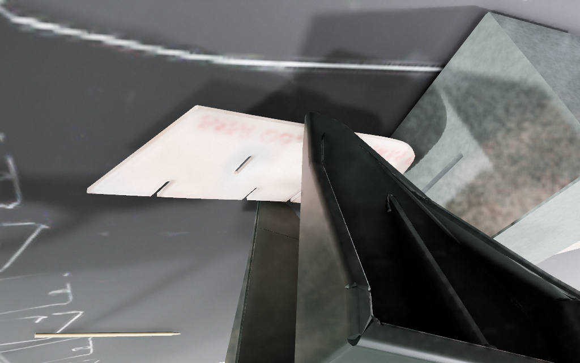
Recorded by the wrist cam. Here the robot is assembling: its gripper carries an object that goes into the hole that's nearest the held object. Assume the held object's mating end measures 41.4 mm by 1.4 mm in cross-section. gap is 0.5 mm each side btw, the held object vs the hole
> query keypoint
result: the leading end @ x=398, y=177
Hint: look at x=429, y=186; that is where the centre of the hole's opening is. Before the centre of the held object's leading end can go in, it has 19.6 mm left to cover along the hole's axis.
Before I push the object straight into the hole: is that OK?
No. Move the object 3 mm down in the image and 5 mm farther from the camera. Then guide it straight in.
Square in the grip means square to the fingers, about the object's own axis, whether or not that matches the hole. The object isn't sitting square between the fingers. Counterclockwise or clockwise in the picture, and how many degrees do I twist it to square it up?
Counterclockwise, 4°
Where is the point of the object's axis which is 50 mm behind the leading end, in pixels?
x=278, y=170
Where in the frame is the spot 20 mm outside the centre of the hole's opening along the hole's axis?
x=389, y=184
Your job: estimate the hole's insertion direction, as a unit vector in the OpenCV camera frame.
[0.92, 0.03, 0.39]
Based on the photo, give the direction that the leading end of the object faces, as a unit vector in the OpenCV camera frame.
[0.92, 0.04, 0.39]
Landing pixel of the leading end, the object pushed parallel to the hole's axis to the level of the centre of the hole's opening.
x=437, y=178
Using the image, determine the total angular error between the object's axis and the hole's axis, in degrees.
0 degrees
